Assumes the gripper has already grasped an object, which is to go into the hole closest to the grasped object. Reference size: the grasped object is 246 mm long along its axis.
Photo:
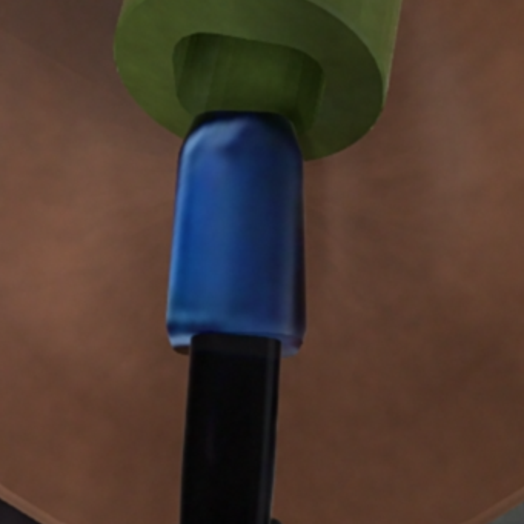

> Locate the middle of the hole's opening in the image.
(247, 90)
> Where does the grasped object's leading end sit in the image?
(241, 132)
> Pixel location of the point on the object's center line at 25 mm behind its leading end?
(238, 252)
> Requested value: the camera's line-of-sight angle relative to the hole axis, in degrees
55°
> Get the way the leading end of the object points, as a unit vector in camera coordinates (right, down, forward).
[0.03, -0.98, 0.19]
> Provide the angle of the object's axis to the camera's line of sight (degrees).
59°
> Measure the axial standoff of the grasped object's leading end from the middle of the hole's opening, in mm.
5 mm
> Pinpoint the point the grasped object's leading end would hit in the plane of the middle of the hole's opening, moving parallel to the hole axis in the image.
(245, 111)
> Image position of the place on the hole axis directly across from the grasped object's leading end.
(242, 112)
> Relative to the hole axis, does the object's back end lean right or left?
Right
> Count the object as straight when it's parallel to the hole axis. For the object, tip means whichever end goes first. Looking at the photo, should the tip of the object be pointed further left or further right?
It should be pointed further right.
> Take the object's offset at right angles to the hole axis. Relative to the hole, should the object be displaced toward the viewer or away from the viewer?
Toward the viewer
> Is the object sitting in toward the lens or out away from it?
out
